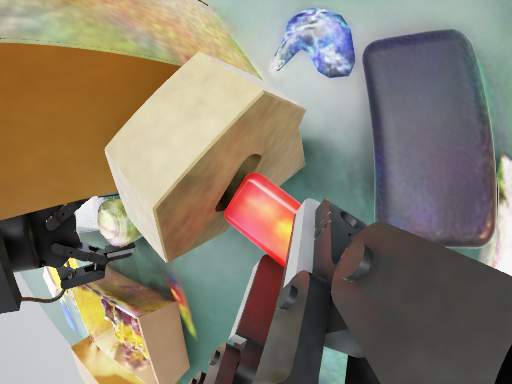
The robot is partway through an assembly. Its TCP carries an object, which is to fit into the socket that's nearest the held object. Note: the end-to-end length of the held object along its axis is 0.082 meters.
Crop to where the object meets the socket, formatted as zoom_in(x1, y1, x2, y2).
zoom_in(170, 110, 330, 270)
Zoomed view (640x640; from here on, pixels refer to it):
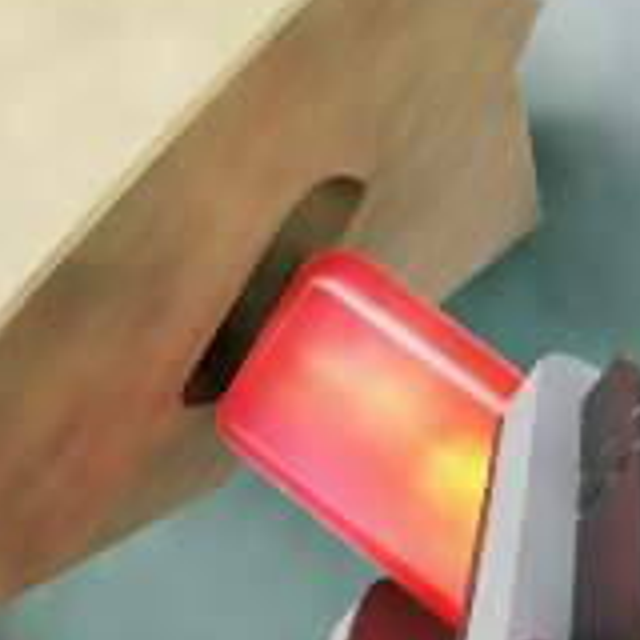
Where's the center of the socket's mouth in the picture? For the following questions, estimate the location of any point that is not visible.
(271, 297)
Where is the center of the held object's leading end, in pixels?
(268, 332)
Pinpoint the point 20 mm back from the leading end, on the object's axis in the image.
(429, 460)
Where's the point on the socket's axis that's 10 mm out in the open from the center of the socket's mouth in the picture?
(346, 362)
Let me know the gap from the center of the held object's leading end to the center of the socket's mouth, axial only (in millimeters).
2.2 mm
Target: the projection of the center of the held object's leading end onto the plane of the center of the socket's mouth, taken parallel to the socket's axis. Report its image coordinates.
(252, 317)
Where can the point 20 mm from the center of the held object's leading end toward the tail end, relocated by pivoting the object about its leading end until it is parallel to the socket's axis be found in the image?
(422, 468)
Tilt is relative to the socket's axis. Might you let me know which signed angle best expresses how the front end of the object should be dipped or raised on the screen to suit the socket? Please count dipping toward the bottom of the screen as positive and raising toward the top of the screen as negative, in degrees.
-2.7°
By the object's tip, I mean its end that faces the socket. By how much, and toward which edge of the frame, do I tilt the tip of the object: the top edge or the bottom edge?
2.7° toward the top edge
